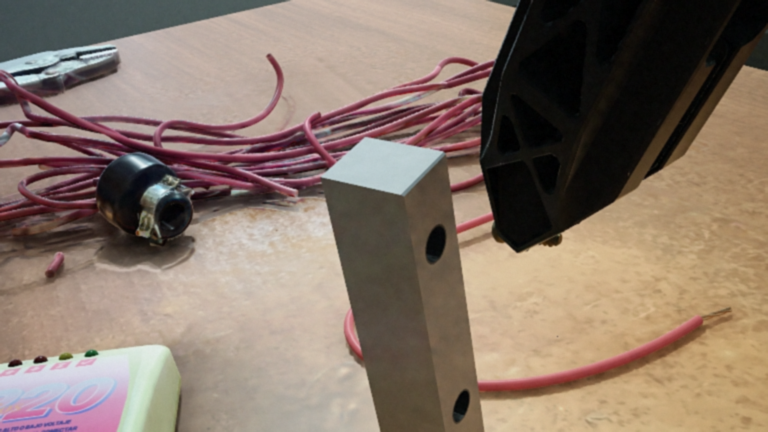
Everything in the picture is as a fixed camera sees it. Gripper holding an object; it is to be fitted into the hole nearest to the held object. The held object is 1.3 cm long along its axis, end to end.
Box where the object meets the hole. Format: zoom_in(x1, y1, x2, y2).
zoom_in(370, 110, 580, 320)
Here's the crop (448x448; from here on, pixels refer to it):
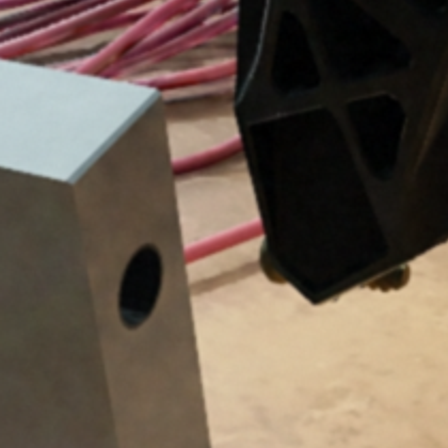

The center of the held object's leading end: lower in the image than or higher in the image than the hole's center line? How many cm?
higher, 0.6 cm

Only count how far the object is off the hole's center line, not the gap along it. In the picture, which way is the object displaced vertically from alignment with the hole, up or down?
Up

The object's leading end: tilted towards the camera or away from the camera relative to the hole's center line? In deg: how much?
away, 2 deg

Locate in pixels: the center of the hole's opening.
[140, 286]

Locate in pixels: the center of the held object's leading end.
[266, 249]

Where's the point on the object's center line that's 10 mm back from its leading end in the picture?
[369, 269]

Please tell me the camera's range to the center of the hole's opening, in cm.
17.4 cm

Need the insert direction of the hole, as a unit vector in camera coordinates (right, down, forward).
[-0.83, -0.20, 0.52]

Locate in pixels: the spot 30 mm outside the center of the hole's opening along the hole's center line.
[447, 363]

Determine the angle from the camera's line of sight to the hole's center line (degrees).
62 deg

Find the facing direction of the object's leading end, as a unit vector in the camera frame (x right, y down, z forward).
[-0.82, -0.17, 0.55]

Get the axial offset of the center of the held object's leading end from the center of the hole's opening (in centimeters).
1.2 cm

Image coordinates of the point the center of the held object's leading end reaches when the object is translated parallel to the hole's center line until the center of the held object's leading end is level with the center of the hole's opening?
[152, 223]
